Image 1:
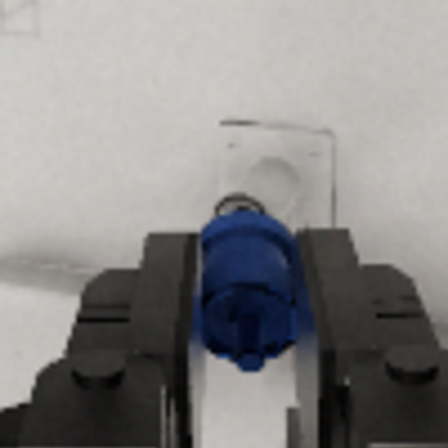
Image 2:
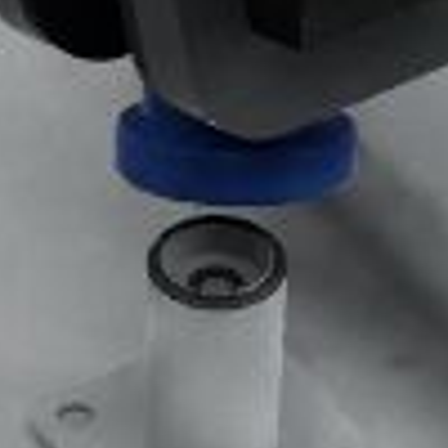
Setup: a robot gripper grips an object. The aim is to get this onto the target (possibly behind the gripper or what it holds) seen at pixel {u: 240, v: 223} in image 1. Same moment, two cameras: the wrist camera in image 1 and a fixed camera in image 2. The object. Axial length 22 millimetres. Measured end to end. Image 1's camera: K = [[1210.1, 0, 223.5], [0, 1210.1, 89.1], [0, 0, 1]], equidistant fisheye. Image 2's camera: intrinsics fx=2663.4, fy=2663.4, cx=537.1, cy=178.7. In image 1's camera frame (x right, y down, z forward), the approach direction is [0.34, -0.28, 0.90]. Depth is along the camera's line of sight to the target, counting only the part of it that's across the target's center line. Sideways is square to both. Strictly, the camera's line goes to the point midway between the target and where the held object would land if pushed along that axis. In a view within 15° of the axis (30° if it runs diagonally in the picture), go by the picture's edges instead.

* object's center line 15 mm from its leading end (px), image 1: (247, 324)
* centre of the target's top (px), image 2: (217, 256)
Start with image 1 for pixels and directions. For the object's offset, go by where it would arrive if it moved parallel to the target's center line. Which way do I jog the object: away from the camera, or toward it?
toward
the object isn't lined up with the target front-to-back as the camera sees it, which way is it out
back, away from the camera
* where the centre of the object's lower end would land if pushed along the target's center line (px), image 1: (254, 241)
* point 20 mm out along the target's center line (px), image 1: (187, 285)
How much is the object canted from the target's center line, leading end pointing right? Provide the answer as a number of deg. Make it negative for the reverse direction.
-23
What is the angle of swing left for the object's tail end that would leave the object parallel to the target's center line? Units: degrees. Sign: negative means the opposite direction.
+23
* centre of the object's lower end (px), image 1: (244, 253)
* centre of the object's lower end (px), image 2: (235, 173)
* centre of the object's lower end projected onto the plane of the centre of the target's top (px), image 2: (233, 225)
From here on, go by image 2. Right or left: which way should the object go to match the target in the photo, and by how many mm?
Left, 1 mm
